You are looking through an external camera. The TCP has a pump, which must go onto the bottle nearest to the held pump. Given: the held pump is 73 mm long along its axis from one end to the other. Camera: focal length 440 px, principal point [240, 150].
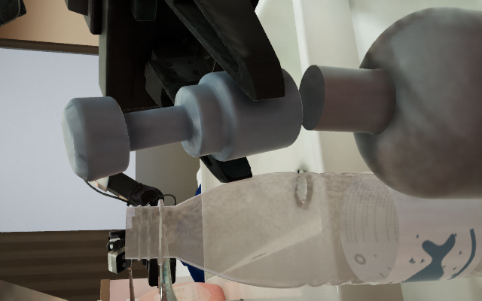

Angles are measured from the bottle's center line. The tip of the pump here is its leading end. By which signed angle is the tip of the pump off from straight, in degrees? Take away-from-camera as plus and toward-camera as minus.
+15°

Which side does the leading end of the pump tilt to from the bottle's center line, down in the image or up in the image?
up
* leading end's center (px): [278, 107]
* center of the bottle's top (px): [310, 97]
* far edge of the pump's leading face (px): [256, 107]
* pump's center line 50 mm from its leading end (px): [143, 129]
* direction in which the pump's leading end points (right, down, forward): [0.86, -0.18, 0.47]
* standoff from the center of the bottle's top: 11.6 mm
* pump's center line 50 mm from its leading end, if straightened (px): [134, 99]
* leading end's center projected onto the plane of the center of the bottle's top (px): [308, 108]
